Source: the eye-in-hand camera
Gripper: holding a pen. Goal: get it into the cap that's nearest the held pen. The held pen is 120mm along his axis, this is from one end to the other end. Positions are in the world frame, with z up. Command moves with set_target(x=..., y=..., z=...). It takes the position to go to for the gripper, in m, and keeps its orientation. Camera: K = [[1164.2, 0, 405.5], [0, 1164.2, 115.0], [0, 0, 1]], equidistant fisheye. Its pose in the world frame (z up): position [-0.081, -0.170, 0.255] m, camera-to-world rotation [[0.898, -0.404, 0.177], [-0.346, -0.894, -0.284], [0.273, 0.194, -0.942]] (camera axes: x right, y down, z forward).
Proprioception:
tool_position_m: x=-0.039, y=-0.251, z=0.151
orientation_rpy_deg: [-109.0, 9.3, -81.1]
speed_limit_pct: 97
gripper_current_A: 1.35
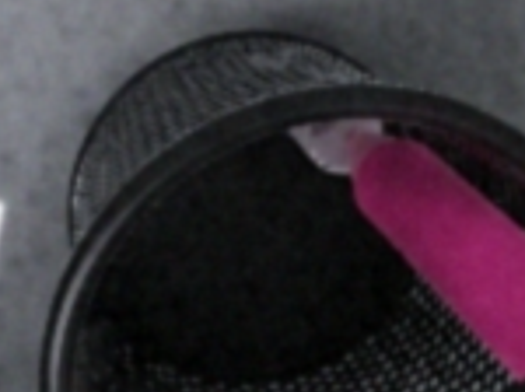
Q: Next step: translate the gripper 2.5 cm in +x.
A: set_target(x=-0.014, y=-0.251, z=0.151)

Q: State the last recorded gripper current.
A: 1.35 A
